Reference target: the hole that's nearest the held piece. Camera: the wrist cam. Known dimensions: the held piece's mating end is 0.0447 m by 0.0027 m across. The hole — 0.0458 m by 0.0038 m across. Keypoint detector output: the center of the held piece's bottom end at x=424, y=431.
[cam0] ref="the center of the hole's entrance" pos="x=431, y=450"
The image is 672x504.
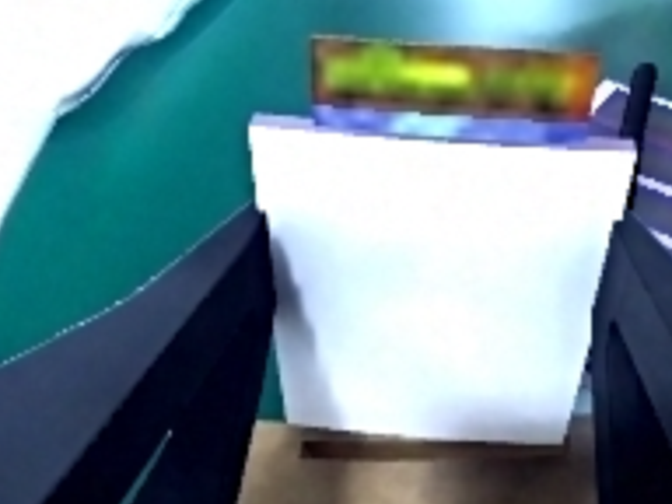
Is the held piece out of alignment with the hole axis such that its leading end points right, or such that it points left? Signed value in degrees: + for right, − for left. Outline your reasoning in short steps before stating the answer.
Leading end at x=424, y=431
50 mm back along its center line: x=440, y=220
If it were straight, that would be at x=355, y=238
The difference has a component of 86.2 px right
At about 8.17 px/mm, that's 86.2 / 8.17 = 10.6 mm
Its top leans asin(10.6 / 50) = 12° that way, so its leading end points left
Answer: -12
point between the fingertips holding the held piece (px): x=437, y=240
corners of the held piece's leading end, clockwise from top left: x=289, y=410, x=561, y=432, x=561, y=445, x=287, y=423
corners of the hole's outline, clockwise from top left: x=301, y=440, x=569, y=434, x=570, y=453, x=298, y=459
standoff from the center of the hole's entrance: 6.5 mm
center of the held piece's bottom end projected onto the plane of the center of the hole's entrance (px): x=431, y=449
